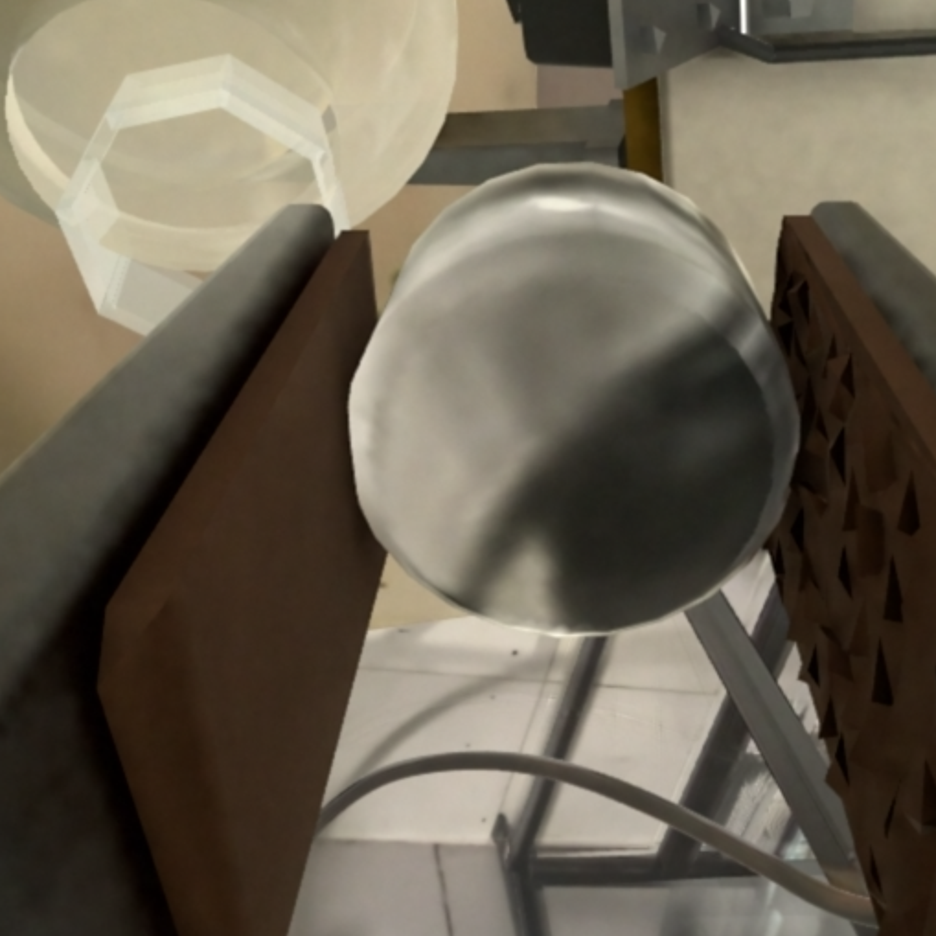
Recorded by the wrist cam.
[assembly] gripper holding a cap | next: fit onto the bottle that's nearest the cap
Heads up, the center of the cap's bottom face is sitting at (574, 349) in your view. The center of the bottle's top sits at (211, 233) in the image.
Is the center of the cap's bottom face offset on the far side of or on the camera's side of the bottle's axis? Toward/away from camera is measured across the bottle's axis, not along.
Far side
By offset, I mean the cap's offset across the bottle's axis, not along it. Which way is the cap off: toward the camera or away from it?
Away from the camera, 9.7 mm.
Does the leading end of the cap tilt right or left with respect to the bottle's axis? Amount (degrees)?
13° right
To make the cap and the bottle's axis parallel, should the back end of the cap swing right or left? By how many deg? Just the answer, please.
13° right
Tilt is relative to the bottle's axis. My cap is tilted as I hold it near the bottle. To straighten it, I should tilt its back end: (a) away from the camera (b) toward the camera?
a
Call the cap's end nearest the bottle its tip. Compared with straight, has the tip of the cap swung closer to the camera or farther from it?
farther
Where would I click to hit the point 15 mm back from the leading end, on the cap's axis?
(573, 433)
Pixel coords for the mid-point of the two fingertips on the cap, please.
(573, 375)
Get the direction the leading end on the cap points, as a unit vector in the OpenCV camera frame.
[-0.02, -0.47, 0.88]
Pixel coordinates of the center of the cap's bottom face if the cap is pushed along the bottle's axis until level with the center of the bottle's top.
(525, 267)
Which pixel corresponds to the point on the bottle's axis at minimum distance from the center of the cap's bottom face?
(201, 318)
